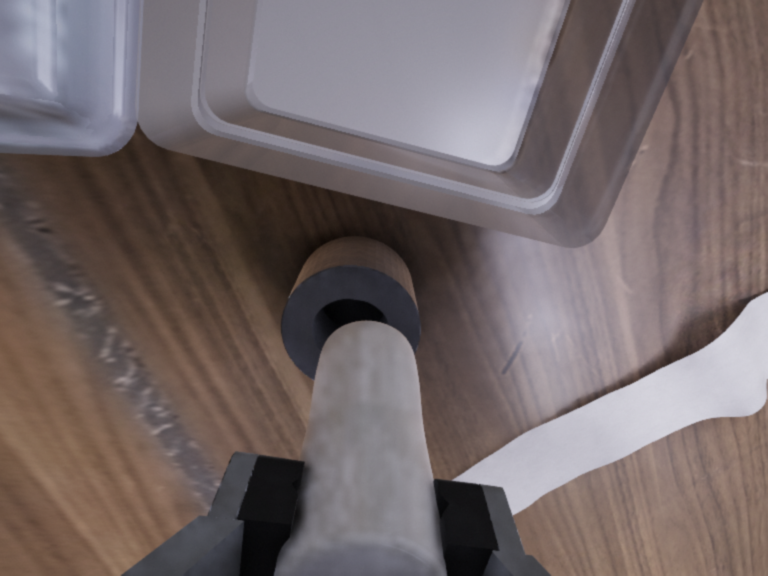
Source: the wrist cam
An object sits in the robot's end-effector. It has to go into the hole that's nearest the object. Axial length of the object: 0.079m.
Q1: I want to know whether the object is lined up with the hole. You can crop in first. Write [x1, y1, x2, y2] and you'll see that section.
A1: [190, 166, 600, 576]
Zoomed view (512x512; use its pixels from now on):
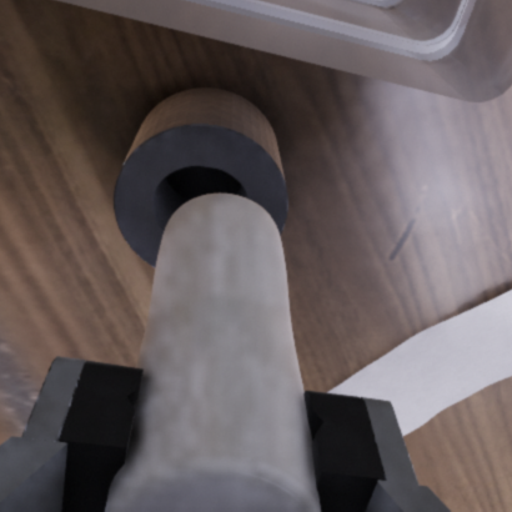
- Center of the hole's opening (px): (201, 207)
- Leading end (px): (222, 238)
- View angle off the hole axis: 27°
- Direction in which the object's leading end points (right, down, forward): [-0.02, -0.39, 0.92]
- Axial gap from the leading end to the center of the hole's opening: 34.6 mm
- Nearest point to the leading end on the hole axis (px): (194, 265)
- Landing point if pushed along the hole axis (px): (223, 184)
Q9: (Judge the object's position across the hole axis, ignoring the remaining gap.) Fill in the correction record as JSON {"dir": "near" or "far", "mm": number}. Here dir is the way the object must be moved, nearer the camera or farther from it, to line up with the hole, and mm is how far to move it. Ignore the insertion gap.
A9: {"dir": "far", "mm": 8.8}
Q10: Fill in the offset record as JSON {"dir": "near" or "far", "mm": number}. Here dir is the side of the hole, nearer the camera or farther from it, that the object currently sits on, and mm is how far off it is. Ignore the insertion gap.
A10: {"dir": "near", "mm": 8.8}
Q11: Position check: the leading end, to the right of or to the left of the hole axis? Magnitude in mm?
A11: Right, 6.9 mm
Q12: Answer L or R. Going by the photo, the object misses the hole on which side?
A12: R
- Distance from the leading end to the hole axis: 11.2 mm
